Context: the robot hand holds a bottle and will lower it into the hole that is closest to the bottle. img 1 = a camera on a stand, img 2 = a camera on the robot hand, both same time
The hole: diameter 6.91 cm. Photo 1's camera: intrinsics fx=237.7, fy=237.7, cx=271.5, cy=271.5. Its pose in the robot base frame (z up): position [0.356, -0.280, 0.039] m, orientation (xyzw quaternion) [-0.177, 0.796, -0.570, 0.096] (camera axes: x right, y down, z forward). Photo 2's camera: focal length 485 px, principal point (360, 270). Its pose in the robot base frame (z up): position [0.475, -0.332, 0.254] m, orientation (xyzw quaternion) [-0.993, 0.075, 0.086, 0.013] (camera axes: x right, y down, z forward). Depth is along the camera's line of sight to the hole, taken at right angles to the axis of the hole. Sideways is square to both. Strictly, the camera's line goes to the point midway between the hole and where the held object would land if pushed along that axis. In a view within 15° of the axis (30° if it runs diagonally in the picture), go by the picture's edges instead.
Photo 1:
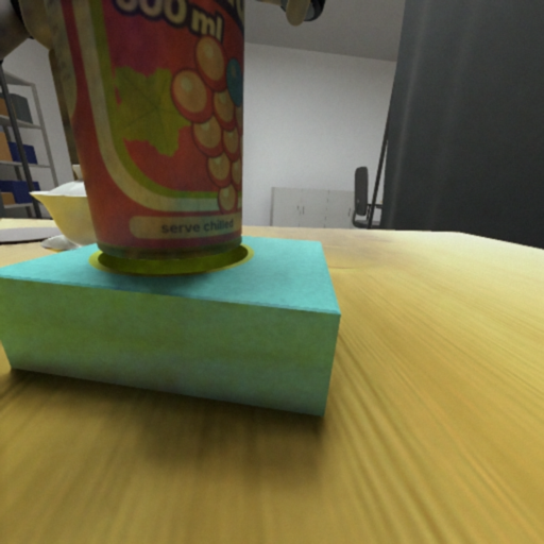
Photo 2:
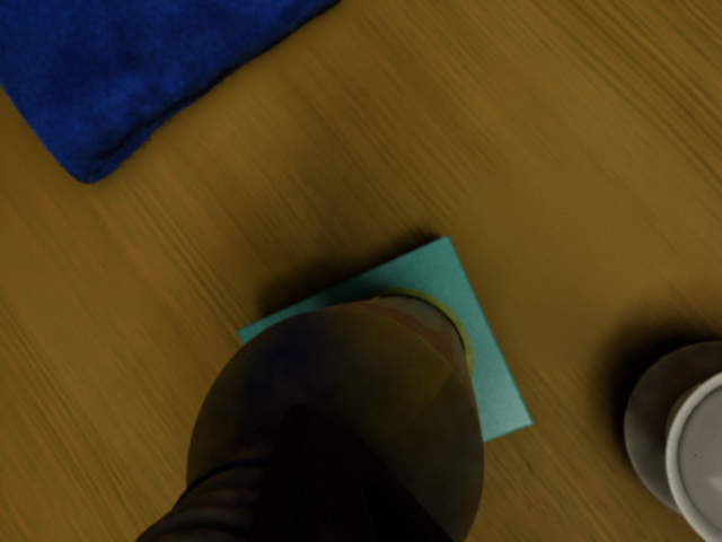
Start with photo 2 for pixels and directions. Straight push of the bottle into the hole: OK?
Yes. It's lined up and straight, so slide it straight in.
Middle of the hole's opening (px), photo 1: (180, 250)
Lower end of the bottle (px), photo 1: (176, 241)
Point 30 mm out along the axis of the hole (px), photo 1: (175, 188)
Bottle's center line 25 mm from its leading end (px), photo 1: (171, 188)
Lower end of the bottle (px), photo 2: (398, 361)
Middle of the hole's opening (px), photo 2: (397, 361)
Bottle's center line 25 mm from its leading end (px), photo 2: (392, 370)
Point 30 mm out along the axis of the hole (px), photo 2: (391, 373)
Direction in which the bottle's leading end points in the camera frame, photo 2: [0.18, 0.03, 0.98]
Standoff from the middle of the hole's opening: 5.1 mm
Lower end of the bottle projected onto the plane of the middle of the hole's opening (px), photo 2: (399, 359)
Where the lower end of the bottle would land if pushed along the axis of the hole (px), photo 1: (177, 251)
